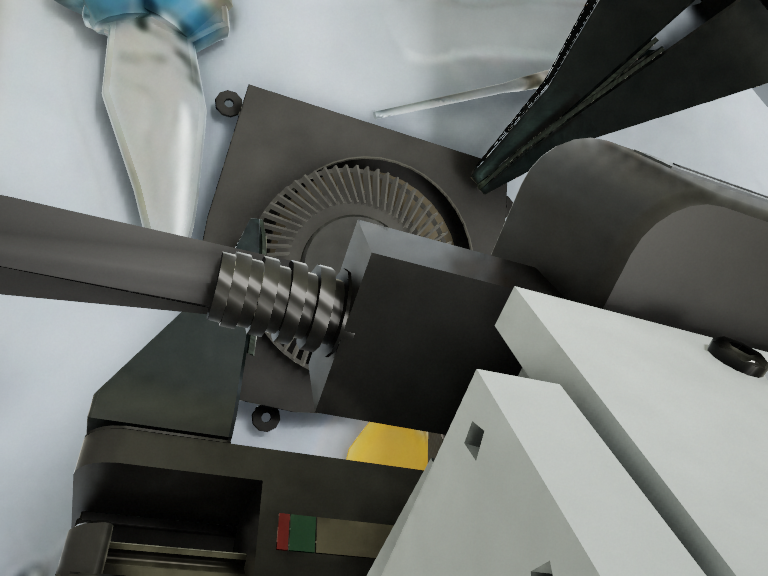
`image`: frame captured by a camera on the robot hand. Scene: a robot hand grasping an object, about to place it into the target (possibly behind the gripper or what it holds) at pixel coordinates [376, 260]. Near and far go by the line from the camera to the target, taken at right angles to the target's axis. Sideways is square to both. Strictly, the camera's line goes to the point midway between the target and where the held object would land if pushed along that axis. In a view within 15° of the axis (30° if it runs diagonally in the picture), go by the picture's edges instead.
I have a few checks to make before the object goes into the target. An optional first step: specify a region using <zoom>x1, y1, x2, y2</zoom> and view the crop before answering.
<zoom>140, 130, 580, 570</zoom>
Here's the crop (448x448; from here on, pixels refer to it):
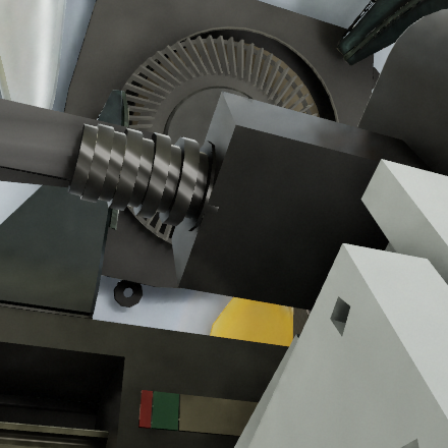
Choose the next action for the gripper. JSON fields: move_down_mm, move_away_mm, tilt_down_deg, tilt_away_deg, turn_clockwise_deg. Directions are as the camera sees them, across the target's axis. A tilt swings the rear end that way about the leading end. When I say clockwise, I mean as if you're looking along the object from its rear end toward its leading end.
{"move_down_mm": 0.3, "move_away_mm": 8.3, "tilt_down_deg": -2, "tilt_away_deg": 0, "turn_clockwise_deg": 0}
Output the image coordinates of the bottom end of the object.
(216, 145)
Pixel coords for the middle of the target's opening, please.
(240, 133)
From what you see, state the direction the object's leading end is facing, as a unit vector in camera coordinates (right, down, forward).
[-0.31, 0.09, 0.95]
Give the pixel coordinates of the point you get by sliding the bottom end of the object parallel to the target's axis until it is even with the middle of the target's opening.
(214, 146)
